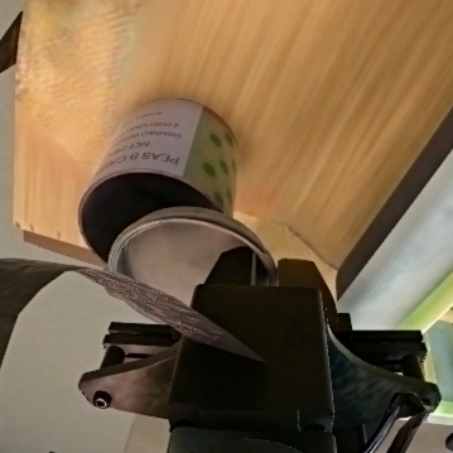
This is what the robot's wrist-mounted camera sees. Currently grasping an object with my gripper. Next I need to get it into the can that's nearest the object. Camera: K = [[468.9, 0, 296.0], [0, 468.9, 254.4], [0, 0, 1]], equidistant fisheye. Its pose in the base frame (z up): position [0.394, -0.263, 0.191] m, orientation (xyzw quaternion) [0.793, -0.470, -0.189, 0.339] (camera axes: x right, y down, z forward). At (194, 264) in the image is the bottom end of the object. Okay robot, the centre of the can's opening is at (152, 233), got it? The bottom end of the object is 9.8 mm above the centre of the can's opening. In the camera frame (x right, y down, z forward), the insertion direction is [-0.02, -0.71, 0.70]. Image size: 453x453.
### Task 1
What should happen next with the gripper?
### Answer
Move the object 19.1 mm to the left and 1.3 mm toward the viewer. Then slide it straight in.
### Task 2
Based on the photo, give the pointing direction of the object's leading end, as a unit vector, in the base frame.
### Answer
[-0.01, -0.01, -1.00]
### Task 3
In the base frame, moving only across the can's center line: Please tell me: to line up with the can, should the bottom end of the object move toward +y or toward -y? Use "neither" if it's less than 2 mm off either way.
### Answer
+y
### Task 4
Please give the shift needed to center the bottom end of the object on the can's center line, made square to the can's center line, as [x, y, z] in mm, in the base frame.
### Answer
[-1.8, 19.1, 0.0]
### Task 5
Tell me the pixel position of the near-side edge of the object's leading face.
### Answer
(211, 208)
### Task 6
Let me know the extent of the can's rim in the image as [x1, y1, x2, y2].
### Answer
[81, 172, 225, 282]
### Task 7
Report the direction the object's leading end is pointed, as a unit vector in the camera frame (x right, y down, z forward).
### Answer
[-0.02, -0.70, 0.71]
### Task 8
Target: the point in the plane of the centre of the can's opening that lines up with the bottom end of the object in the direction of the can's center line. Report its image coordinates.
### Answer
(198, 246)
